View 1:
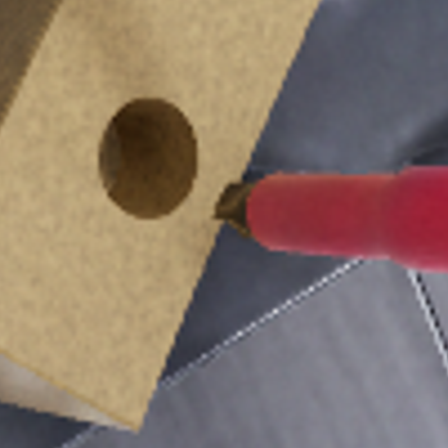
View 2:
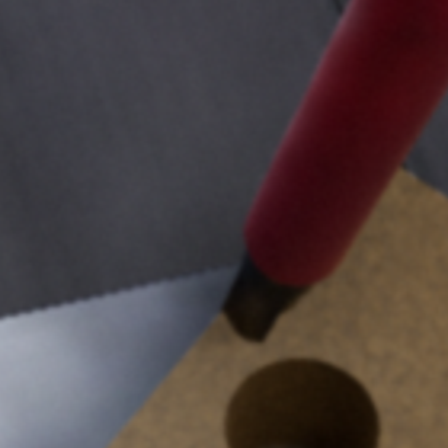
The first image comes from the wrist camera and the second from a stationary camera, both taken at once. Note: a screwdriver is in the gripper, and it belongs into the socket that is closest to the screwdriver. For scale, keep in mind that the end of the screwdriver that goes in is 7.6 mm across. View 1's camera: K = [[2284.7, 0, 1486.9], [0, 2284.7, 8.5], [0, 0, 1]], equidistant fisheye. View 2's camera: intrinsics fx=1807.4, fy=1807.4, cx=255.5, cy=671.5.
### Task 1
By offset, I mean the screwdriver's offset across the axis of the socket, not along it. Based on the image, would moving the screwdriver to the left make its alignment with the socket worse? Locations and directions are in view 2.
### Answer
Yes

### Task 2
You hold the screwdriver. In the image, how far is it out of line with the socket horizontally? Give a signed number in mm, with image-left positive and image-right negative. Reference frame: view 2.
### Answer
+5.7 mm

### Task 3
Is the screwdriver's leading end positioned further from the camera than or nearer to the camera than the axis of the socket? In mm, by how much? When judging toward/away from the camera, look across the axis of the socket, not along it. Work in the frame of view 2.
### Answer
5.0 mm further

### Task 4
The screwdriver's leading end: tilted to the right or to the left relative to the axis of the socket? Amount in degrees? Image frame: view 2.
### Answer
11° left

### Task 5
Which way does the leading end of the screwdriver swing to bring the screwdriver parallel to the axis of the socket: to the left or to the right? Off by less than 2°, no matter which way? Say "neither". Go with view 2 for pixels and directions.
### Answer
right

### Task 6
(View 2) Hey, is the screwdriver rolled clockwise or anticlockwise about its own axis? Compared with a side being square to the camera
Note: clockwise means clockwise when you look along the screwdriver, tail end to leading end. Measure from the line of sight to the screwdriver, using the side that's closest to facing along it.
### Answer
clockwise

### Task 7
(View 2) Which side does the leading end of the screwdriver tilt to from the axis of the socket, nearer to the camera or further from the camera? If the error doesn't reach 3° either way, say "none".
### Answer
none

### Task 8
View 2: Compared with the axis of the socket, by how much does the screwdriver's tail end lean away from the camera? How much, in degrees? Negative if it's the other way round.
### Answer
-1
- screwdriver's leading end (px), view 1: [219, 209]
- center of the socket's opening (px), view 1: [149, 158]
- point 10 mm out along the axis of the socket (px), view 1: [199, 160]
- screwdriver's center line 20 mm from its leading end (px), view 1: [296, 214]
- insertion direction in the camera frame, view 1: [-0.91, 0.02, 0.42]
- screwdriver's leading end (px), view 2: [244, 332]
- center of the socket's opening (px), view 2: [302, 427]
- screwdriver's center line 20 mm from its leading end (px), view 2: [312, 207]
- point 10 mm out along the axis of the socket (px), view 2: [313, 370]
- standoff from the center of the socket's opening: 5.0 mm
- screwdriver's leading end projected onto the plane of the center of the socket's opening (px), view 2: [241, 362]
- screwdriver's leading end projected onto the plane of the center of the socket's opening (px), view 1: [194, 207]
